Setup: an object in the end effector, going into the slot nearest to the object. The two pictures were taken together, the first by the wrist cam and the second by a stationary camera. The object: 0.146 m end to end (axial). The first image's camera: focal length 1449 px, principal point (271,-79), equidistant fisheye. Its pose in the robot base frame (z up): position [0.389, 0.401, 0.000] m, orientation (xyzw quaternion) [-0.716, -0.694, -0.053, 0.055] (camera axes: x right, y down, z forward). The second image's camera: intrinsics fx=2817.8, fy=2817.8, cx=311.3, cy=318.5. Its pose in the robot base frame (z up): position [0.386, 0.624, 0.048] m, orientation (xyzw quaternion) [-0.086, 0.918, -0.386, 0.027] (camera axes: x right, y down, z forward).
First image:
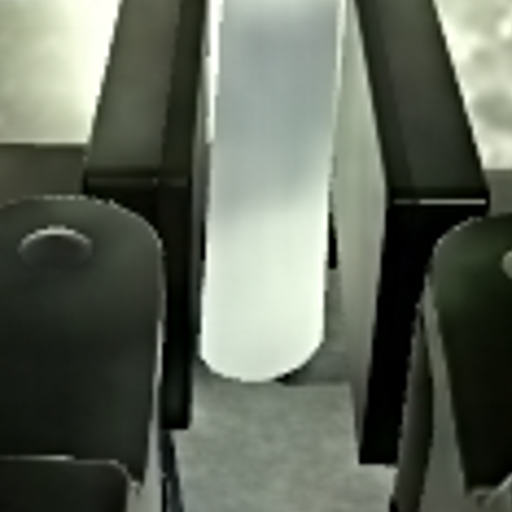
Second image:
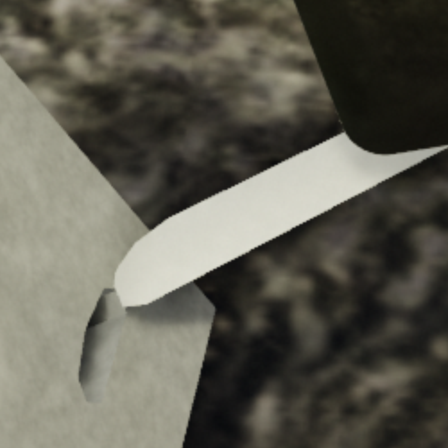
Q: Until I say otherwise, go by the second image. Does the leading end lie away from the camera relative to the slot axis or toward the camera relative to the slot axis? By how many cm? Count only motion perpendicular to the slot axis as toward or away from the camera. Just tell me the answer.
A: away, 0.7 cm
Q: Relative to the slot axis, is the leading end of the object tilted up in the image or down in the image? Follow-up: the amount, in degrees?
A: down, 5°
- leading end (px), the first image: (261,375)
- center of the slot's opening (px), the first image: (340,367)
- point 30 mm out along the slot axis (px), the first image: (359,176)
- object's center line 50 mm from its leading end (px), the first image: (265,52)
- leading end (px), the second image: (119,279)
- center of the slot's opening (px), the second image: (100,342)
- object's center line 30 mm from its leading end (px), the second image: (351,158)
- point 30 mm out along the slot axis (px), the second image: (349,244)
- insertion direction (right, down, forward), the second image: [-0.83, 0.31, 0.47]
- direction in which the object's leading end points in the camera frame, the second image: [-0.78, 0.39, 0.49]
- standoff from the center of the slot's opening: 0.0 cm
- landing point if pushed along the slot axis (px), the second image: (116,281)
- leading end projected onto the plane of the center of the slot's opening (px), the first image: (261,377)
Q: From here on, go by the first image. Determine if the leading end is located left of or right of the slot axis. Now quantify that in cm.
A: left, 0.9 cm
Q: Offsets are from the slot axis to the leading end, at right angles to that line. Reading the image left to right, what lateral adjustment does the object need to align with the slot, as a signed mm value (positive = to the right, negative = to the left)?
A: +9 mm
